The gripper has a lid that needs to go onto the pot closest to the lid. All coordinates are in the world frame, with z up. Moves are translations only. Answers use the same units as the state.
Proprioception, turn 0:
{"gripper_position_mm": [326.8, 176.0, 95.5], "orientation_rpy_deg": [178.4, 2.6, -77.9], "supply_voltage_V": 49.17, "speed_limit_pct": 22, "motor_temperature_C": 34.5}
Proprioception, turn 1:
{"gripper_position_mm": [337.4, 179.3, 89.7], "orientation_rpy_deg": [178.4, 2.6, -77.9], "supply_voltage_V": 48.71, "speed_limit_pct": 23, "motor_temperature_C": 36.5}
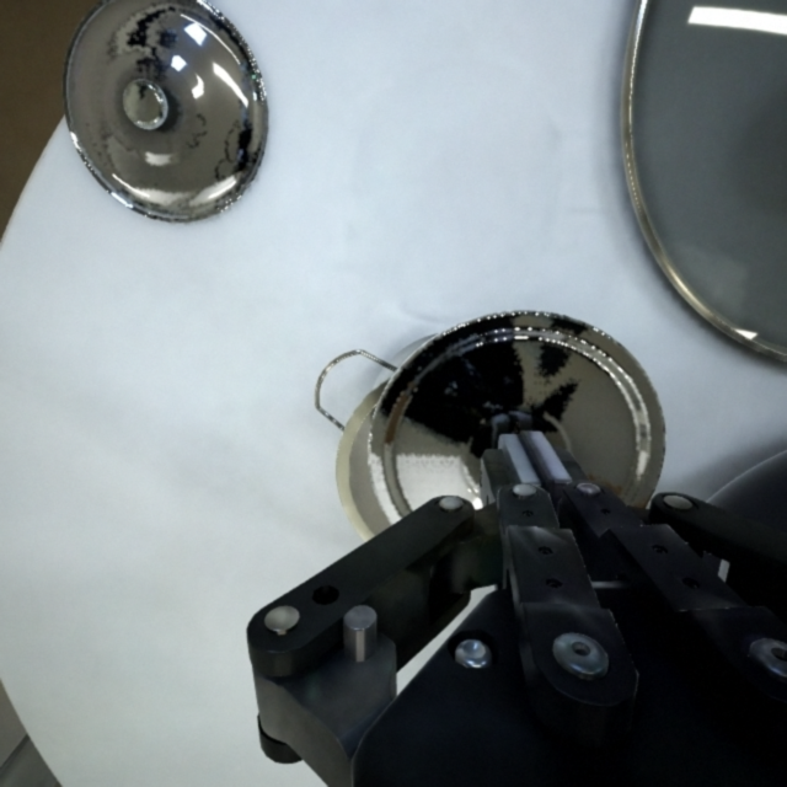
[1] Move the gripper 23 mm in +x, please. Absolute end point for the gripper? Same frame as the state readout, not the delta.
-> [360.4, 179.3, 89.7]
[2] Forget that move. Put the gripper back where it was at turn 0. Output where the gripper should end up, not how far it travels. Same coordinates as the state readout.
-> [326.8, 176.0, 95.5]
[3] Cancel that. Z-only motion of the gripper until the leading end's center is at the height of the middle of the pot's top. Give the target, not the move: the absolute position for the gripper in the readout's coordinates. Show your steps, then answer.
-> Now at [337.4, 179.3, 89.7]
Move by [0.0, 0.0, -15.6]
x: 337.4 + 0.0 = 337.4
y: 179.3 + 0.0 = 179.3
z: 89.7 - 15.6 = 74.1
Final answer: [337.4, 179.3, 74.1]
